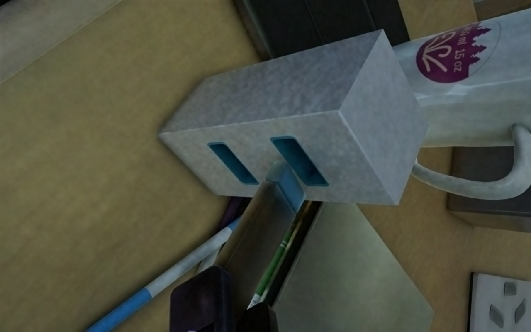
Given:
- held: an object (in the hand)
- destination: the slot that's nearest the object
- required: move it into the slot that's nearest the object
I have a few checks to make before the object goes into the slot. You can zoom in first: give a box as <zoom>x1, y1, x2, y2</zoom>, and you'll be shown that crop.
<zoom>170, 82, 420, 332</zoom>
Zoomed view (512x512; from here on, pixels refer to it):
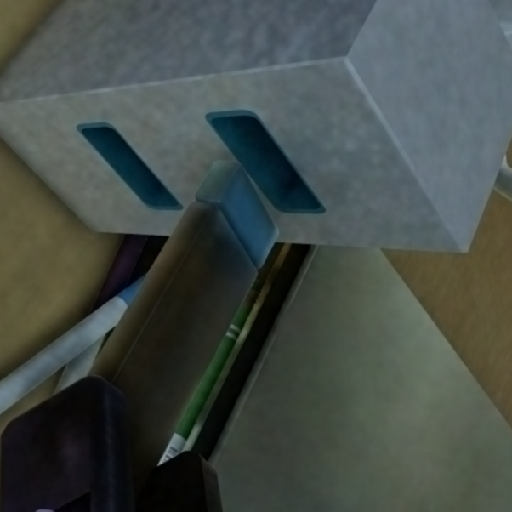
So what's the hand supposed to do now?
Twist the object 11 degrees counterclockwise, as seen from its tail end. Then slide it straight in.
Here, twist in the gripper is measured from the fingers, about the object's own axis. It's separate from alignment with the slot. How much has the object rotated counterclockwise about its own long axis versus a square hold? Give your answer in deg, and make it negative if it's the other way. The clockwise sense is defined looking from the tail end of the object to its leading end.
-11
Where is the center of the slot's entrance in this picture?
(266, 164)
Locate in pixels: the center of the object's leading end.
(249, 195)
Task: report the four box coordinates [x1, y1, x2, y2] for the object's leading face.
[214, 156, 283, 232]
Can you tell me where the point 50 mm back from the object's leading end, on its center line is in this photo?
(129, 410)
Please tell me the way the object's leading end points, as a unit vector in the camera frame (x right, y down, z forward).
[0.46, -0.76, 0.47]
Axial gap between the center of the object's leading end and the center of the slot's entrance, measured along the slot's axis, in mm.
8.5 mm
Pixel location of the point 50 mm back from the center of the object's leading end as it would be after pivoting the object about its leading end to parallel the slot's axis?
(129, 410)
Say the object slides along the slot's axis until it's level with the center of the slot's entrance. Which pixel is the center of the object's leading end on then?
(267, 164)
